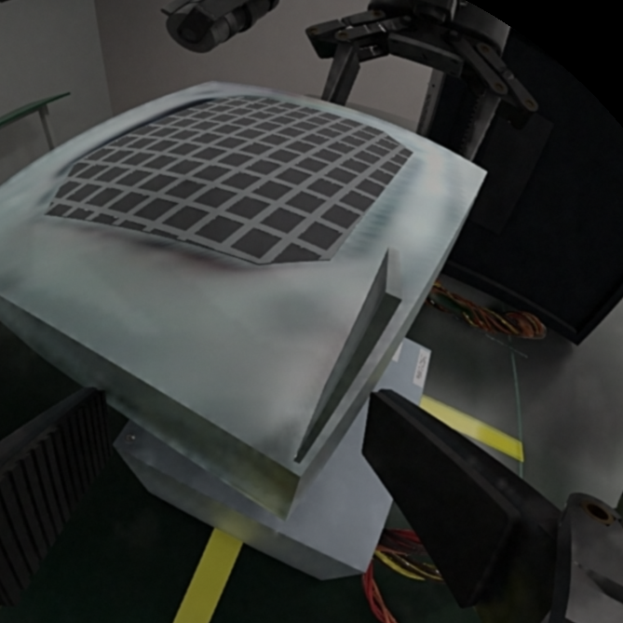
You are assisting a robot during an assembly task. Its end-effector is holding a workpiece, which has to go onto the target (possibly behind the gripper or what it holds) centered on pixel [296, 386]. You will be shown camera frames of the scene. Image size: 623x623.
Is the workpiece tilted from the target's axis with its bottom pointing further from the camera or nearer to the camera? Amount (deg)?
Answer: Further, 6.4°

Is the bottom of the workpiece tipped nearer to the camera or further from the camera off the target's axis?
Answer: Further

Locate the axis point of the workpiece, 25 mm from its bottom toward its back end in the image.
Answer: (243, 270)

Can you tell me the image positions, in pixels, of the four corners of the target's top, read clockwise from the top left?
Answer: (243, 271), (432, 350), (366, 574), (110, 444)

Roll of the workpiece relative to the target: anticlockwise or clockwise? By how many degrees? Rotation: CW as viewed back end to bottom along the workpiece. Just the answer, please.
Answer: Clockwise, 6.5°

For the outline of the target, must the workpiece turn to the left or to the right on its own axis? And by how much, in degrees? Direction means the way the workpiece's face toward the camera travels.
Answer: Right, 6.5°

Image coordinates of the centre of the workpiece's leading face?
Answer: (242, 306)

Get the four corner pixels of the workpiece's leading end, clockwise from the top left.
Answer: (40, 356), (214, 196), (420, 289), (289, 527)

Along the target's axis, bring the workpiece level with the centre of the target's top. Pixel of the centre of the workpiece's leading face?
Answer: (241, 351)

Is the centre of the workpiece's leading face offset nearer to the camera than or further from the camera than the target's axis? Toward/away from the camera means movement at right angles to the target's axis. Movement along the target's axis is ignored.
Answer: Further

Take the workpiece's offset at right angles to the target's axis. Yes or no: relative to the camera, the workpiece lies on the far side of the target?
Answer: Yes

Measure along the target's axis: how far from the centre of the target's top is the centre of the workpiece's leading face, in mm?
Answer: 35.8 mm
